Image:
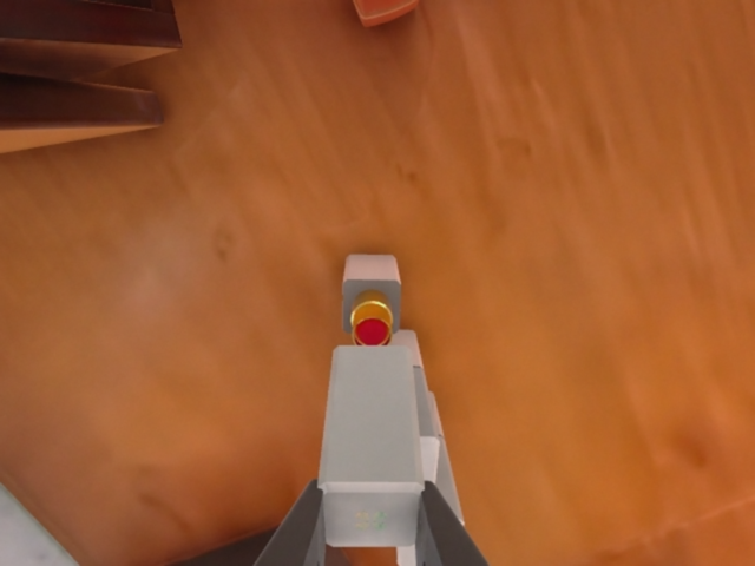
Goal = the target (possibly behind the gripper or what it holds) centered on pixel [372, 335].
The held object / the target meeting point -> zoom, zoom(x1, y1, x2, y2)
zoom(260, 290, 520, 550)
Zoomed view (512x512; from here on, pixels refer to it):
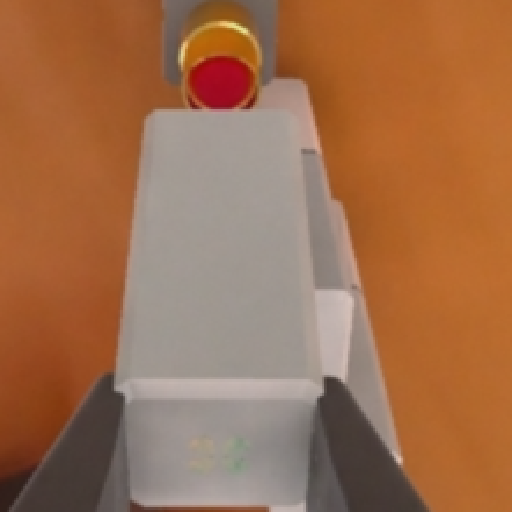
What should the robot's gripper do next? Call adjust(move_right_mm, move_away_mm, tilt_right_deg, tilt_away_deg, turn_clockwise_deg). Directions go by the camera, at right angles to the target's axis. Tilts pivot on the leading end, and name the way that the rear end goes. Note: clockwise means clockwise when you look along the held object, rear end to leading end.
adjust(0.3, -1.9, 1, -12, 0)
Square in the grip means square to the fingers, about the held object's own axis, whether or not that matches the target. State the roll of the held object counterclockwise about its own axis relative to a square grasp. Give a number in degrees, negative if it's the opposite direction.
1.3
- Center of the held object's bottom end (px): (221, 167)
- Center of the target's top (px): (221, 89)
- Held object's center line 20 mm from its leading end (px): (220, 276)
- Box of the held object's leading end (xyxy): [144, 109, 298, 221]
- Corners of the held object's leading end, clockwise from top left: (144, 109), (298, 109), (292, 221), (150, 221)
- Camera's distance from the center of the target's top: 15.8 cm
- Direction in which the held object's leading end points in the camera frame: [0.00, -0.52, 0.85]
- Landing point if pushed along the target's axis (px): (220, 99)
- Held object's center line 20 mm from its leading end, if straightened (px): (223, 250)
